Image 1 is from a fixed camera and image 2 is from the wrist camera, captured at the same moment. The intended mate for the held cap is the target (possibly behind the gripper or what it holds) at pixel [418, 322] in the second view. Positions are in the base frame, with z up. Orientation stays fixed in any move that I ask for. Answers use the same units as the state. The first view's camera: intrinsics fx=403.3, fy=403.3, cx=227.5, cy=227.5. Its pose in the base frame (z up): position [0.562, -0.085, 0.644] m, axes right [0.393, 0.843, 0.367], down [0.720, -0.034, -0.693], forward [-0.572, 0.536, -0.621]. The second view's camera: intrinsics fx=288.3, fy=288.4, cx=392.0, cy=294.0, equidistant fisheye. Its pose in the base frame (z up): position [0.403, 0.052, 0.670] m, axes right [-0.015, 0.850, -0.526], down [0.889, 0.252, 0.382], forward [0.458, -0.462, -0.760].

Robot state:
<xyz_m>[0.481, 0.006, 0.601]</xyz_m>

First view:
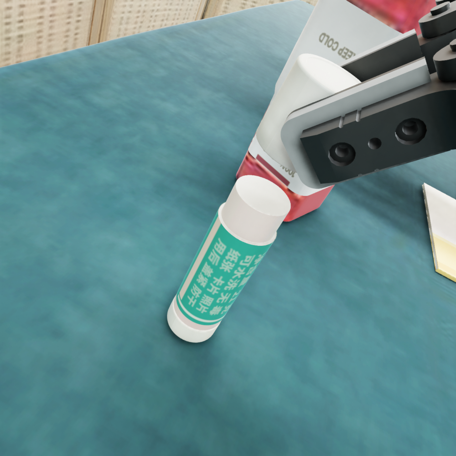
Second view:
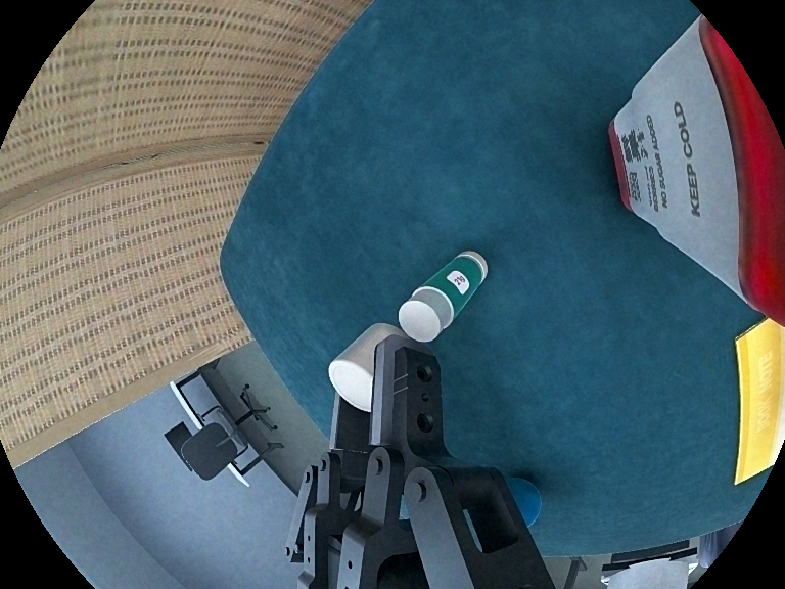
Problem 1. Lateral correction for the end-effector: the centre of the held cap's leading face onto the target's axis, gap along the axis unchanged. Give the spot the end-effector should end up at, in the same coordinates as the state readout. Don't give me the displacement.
[0.479, 0.008, 0.601]
